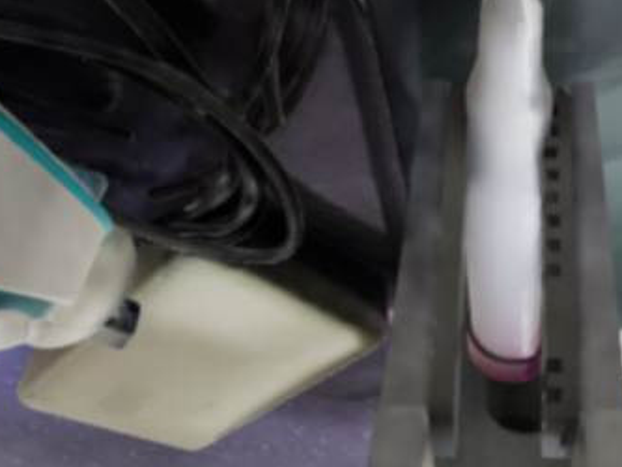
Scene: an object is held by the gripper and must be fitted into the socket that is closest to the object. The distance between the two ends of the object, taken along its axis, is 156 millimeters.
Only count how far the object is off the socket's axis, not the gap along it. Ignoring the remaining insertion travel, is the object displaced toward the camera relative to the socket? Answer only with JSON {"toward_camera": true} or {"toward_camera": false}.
{"toward_camera": false}

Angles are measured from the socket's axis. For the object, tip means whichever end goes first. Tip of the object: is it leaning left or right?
Left.

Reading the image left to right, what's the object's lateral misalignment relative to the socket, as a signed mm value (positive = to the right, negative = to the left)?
-2.2 mm

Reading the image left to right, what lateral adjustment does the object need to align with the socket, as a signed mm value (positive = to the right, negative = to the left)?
+2.2 mm

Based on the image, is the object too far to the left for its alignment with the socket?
Yes
